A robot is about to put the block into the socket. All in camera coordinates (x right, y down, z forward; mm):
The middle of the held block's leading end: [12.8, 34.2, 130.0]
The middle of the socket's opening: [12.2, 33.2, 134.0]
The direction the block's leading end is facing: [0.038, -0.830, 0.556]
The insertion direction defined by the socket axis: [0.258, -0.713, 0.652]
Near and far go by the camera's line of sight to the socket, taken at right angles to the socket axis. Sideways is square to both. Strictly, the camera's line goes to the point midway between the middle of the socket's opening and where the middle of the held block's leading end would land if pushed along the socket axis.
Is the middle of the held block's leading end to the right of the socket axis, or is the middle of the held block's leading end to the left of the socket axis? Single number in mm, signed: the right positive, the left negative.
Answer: 1.4
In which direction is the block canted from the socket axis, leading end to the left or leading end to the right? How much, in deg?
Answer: 12.9° left
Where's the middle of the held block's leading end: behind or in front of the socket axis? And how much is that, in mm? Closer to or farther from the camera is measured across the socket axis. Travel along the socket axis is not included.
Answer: 2.3 mm in front
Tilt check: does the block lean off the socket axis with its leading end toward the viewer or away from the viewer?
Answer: Toward
